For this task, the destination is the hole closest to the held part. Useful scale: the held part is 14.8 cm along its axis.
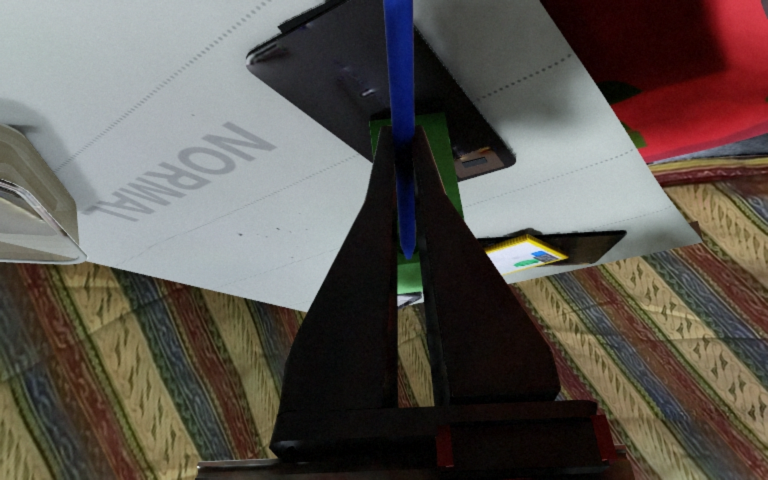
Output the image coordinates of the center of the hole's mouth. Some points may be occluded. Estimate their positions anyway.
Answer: (408, 242)

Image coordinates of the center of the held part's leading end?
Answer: (408, 258)

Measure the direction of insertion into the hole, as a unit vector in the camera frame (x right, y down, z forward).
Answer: [0.04, 0.36, 0.93]

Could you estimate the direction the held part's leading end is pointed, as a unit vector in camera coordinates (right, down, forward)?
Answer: [0.06, 0.49, 0.87]

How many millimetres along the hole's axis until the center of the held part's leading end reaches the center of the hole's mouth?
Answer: 4 mm

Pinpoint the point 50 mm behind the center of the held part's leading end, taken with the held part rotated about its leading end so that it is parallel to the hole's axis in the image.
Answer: (409, 205)

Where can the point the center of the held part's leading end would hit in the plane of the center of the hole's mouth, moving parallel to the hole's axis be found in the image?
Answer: (408, 261)

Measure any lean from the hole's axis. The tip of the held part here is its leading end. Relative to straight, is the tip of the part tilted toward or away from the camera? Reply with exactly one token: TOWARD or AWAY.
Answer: TOWARD

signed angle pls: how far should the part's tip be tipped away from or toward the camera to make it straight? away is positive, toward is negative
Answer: +8°

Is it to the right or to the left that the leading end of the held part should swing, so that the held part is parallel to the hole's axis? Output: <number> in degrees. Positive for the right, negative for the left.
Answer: -1

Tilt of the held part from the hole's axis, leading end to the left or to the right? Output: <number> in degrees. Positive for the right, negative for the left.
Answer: 1

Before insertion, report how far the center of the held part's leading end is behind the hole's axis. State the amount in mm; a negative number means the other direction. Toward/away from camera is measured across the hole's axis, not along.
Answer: -8

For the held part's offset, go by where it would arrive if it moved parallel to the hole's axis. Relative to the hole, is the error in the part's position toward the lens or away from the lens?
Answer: Toward the lens
